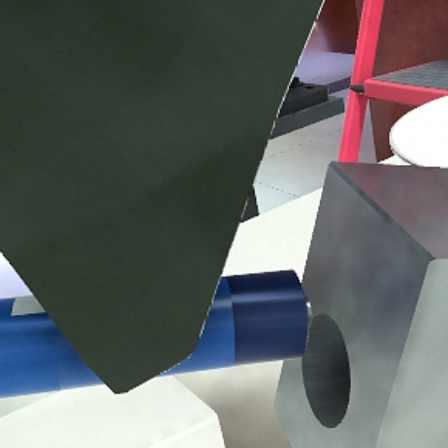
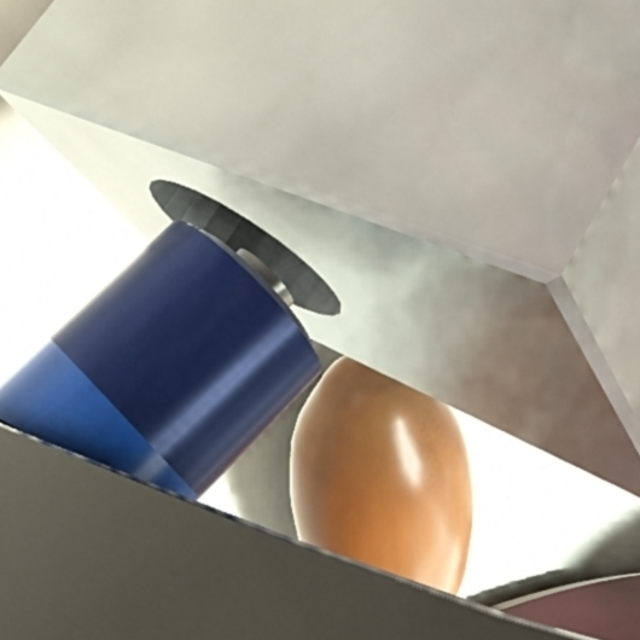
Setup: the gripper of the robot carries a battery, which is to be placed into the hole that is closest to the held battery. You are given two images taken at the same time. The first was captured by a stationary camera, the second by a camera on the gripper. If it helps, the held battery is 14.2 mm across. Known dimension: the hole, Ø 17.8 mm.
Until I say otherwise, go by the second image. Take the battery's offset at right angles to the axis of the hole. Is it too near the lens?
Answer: Yes

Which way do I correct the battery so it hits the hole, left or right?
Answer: left

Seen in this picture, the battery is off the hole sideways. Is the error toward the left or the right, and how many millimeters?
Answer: Toward the right, 2.5 mm

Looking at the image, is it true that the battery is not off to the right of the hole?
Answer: No

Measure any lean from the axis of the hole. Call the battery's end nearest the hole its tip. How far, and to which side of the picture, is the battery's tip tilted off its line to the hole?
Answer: 12° to the right

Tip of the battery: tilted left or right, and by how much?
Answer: Right by 12°
